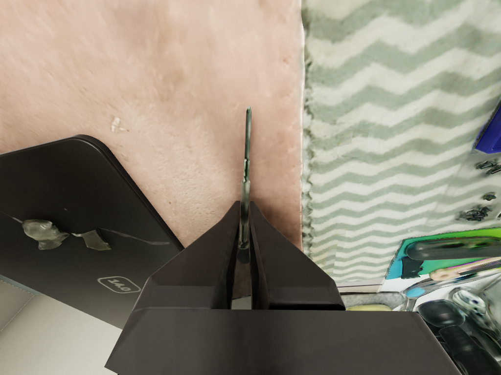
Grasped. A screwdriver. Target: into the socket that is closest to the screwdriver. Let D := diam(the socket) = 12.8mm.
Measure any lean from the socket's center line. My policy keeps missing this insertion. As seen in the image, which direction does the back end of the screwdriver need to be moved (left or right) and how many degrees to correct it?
Left, 9 degrees

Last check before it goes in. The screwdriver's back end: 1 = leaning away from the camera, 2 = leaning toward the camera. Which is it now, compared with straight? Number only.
1

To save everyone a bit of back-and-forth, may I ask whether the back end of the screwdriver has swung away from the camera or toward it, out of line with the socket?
Away

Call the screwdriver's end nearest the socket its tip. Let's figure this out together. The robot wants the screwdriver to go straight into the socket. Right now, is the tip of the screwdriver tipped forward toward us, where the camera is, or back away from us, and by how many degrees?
Forward toward us, 4 degrees.

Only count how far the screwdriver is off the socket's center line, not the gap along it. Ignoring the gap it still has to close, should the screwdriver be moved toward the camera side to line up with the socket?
Yes
